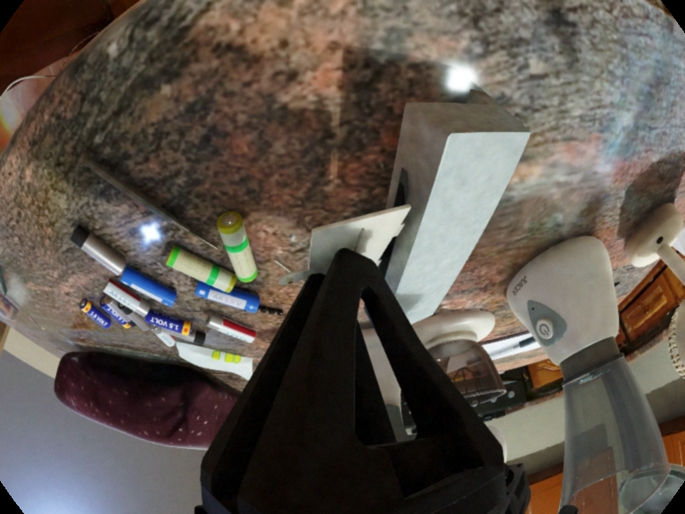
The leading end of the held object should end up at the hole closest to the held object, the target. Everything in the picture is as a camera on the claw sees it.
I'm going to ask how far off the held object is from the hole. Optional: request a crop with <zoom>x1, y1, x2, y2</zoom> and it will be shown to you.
<zoom>260, 130, 450, 320</zoom>
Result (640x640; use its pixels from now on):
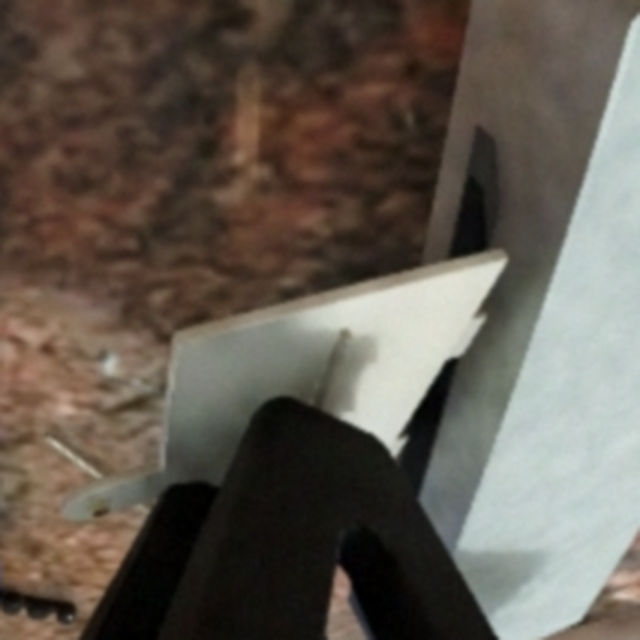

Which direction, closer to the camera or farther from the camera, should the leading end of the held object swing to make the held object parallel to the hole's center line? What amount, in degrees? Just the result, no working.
closer, 1.2°

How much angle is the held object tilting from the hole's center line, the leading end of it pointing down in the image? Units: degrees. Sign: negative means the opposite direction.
-0.3

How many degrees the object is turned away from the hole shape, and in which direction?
14.2° clockwise

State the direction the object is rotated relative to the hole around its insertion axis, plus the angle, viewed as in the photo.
clockwise, 14.2°

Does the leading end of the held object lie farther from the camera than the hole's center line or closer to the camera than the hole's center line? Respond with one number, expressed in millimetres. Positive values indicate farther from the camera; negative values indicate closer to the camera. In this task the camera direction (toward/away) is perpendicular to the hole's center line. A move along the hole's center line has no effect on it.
-3

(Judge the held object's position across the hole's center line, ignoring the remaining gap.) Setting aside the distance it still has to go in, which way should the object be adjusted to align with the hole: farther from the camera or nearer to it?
Farther

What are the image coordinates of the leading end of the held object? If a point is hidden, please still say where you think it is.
[432, 396]

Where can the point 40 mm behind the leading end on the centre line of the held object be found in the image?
[97, 500]

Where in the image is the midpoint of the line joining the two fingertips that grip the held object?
[271, 461]

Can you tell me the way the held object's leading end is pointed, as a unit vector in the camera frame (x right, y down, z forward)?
[0.91, -0.28, 0.30]

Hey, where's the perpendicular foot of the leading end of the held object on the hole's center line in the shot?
[421, 393]

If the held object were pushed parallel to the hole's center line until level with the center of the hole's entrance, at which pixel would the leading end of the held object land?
[443, 392]
